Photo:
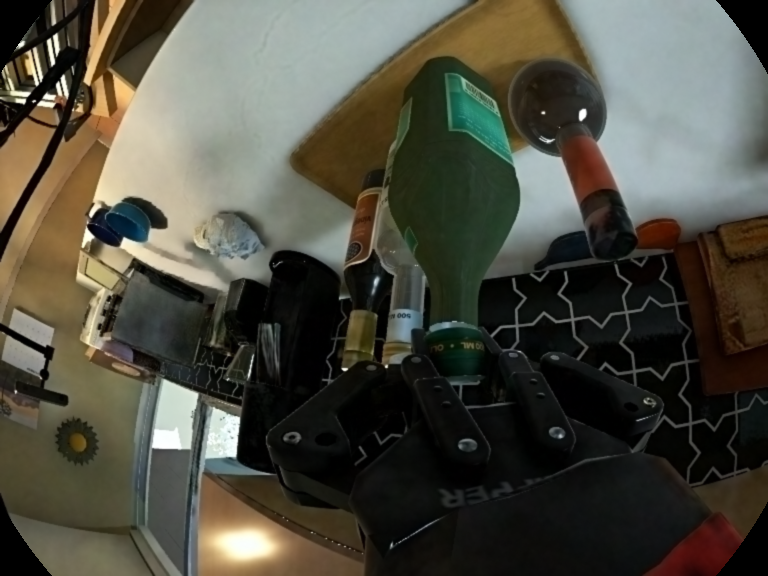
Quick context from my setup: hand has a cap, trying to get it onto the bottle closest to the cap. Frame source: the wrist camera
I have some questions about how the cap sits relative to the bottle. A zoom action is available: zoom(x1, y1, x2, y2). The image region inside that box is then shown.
zoom(410, 290, 510, 390)
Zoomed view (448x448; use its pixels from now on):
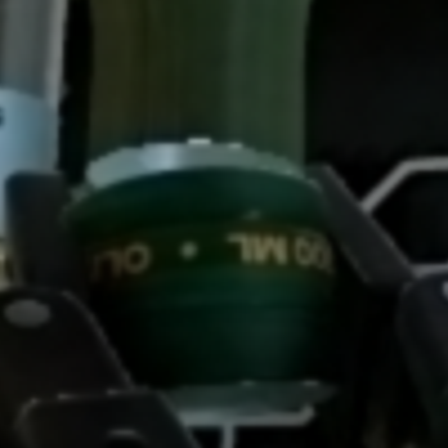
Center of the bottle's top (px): [194, 178]
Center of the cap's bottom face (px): [192, 205]
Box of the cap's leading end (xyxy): [58, 161, 326, 241]
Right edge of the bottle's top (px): [304, 181]
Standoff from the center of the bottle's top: 3.3 mm
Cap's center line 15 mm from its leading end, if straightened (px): [186, 333]
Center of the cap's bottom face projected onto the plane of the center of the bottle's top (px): [193, 178]

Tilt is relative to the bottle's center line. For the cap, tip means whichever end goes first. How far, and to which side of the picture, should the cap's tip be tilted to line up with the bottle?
6.5° to the right

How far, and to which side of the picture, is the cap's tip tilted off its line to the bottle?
6.5° to the left

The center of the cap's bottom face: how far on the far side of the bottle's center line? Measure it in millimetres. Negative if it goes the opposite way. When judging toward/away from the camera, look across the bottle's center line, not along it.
-0.1
